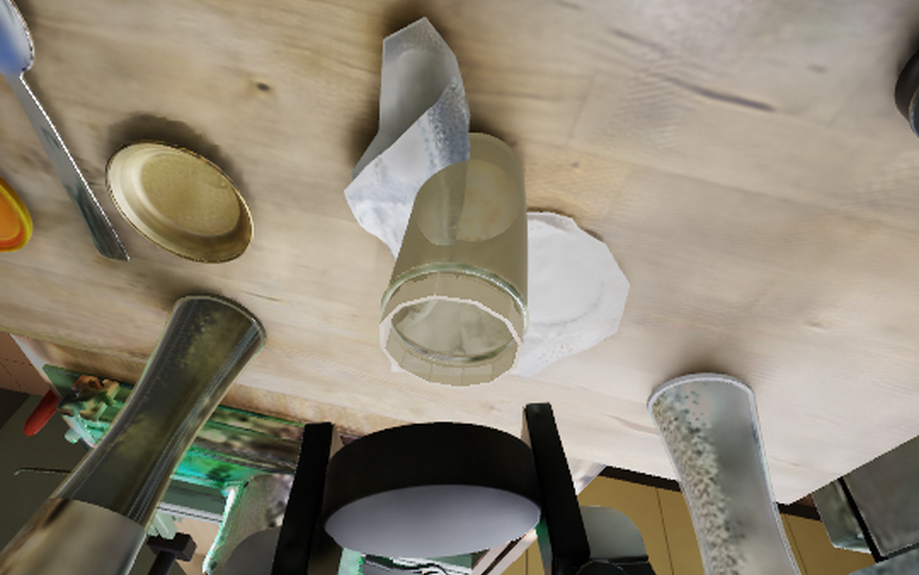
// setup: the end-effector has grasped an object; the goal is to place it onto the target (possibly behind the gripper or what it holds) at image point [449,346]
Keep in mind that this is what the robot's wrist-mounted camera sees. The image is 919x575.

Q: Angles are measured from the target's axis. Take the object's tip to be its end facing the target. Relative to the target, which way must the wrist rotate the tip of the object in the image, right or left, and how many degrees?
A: Right, 11 degrees
